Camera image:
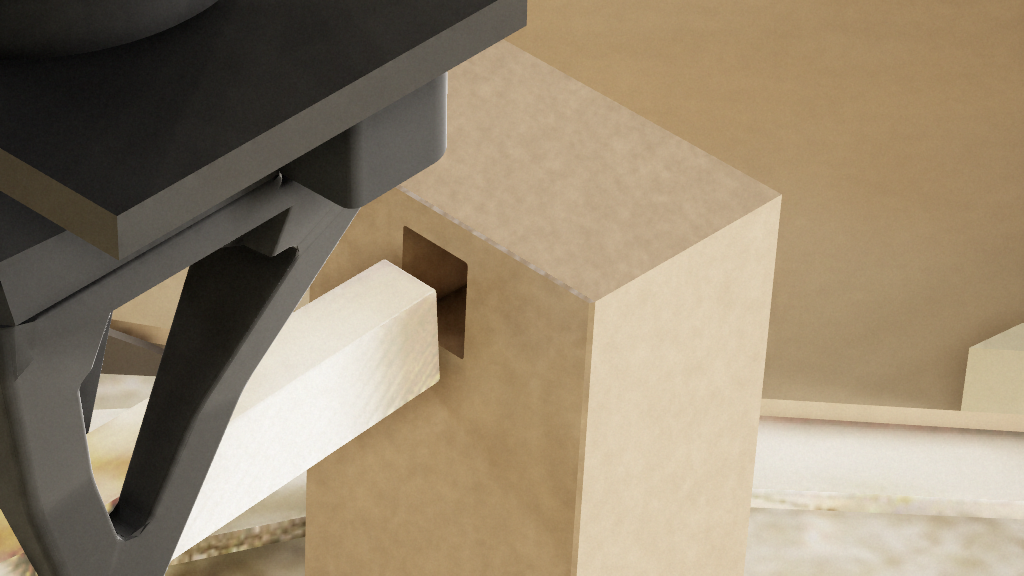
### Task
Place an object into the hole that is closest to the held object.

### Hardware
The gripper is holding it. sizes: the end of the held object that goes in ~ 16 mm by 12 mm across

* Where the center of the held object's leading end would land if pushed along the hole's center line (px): (421, 314)
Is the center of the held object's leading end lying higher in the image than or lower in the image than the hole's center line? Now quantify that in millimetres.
Lower, 2 mm
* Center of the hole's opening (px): (433, 292)
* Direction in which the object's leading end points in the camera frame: [0.69, -0.43, 0.59]
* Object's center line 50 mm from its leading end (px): (152, 479)
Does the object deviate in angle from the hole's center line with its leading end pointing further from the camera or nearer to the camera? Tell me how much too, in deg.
Nearer, 0.8°
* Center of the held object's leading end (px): (414, 318)
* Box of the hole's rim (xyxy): [400, 224, 467, 360]
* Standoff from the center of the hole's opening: 1 mm
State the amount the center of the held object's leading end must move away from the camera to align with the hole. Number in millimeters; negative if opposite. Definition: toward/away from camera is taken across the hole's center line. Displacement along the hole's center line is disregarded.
-5
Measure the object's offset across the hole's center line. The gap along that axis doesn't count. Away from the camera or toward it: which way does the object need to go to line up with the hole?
toward
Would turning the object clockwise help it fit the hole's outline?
Yes.
